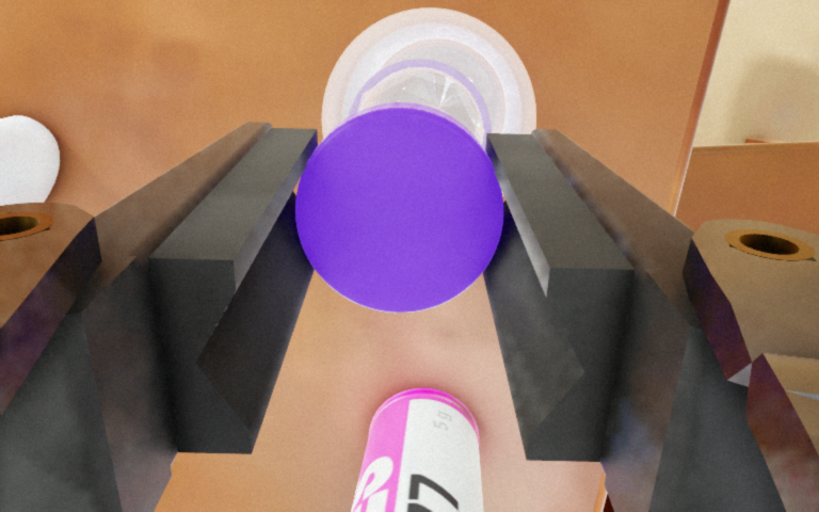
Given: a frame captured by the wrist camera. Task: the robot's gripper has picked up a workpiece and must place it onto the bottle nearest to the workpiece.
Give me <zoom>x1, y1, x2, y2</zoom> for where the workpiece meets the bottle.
<zoom>230, 0, 610, 380</zoom>
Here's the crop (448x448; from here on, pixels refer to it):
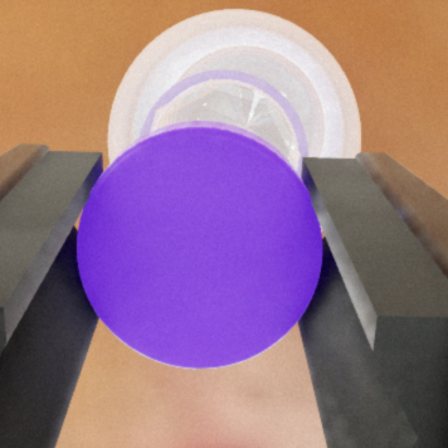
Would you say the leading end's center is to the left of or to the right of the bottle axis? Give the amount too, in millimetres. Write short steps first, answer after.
Leading end at (201, 238), bottle at (219, 162)
Gap along the axis ≈ 24.2 mm
Pushed straight on, it lands at (211, 214)
Its miss has a component of 7.5 px to the left
Scale that way ≈ 5.81 px/mm
Offset = 7.5 / 5.81 = 1.3 mm
=> left, 1.3 mm
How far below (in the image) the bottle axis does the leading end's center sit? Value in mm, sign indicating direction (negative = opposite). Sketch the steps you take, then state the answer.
Leading end at (201, 238), bottle at (219, 162)
Gap along the axis ≈ 24.2 mm
Pushed straight on, it lands at (211, 214)
Its miss has a component of 52.2 px toward the bottom of the picture
Scale that way ≈ 5.85 px/mm
Offset = 52.2 / 5.85 = 8.9 mm
=> 8.9
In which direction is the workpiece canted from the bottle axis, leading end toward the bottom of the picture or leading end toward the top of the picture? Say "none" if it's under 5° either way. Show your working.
Leading end at (201, 238)
10 mm back along its center line: (199, 252)
If it were straight, that would be at (195, 251)
The difference has a component of 0.3 px toward the bottom of the picture
At about 7.6 px/mm, that's 0.3 / 7.6 = 0.0 mm
Its tail end leans asin(0.0 / 10) = 0° that way
=> none
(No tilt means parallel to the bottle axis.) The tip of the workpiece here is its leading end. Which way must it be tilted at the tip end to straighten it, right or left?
right
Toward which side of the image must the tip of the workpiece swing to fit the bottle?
Right
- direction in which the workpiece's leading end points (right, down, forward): [0.00, -0.26, 0.97]
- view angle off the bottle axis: 5°
